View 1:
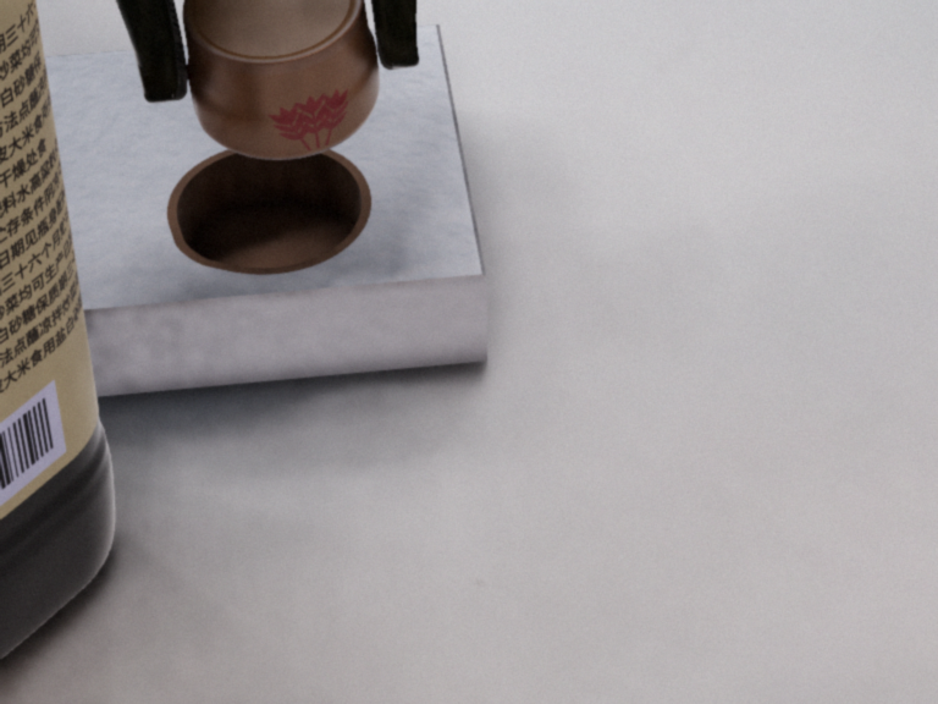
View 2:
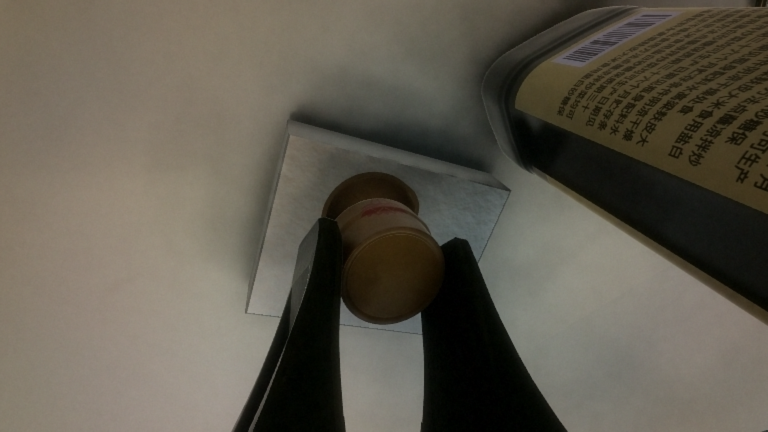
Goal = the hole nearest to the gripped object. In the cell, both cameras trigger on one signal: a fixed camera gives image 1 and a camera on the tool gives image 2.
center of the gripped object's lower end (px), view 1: (287, 97)
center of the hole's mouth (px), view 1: (268, 206)
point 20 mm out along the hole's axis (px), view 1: (261, 122)
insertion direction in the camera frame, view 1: [0.01, 0.72, 0.69]
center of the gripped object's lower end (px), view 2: (373, 244)
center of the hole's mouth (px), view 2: (371, 218)
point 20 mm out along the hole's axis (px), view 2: (381, 243)
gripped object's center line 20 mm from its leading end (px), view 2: (392, 274)
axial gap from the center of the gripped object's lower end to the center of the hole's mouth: 26.7 mm
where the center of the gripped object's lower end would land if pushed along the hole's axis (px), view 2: (360, 211)
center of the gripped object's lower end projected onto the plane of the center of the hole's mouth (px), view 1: (295, 211)
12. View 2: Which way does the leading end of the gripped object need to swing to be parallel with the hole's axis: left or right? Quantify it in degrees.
right, 5°
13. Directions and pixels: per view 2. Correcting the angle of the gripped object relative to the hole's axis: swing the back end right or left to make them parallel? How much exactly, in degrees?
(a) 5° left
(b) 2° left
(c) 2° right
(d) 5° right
a
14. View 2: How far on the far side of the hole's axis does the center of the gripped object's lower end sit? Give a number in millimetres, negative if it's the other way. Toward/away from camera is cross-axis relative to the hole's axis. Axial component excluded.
-4.7
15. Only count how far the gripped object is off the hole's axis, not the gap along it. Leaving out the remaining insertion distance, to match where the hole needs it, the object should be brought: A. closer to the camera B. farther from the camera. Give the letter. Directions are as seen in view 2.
B
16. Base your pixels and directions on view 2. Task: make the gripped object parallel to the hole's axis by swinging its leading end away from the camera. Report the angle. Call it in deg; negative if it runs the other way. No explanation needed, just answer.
-1
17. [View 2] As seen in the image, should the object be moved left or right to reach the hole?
Right
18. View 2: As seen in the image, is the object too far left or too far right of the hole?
Too far left
